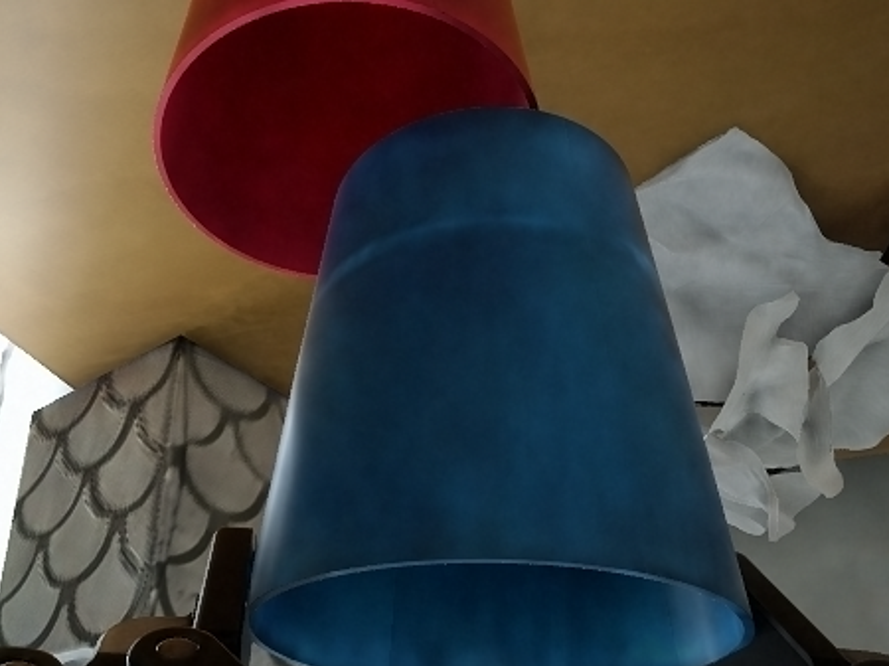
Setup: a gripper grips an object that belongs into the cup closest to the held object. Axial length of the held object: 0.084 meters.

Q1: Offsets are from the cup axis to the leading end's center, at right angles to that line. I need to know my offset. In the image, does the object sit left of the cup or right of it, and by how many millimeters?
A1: Right of it, 26.0 mm
